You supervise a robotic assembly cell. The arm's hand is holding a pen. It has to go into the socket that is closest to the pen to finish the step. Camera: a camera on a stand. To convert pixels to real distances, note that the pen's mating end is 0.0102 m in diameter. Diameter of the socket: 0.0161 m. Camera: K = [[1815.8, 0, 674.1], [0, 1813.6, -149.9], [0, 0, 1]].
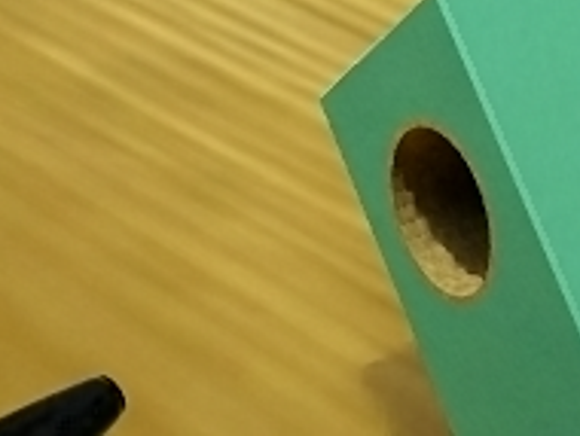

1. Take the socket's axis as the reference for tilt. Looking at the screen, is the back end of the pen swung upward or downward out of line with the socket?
downward
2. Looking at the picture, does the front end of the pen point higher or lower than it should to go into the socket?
higher
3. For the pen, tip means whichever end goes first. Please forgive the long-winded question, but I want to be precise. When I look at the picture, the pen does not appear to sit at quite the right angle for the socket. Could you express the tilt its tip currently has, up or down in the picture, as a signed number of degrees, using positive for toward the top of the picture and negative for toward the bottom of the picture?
+14°
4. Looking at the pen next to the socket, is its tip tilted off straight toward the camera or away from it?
Its tip is tilted off away from the camera.
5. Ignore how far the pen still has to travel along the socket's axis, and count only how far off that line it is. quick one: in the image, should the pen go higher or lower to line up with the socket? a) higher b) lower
a
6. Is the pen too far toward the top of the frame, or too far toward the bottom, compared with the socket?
Too far toward the bottom
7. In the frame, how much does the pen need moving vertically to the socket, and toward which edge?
5 mm, toward the top edge
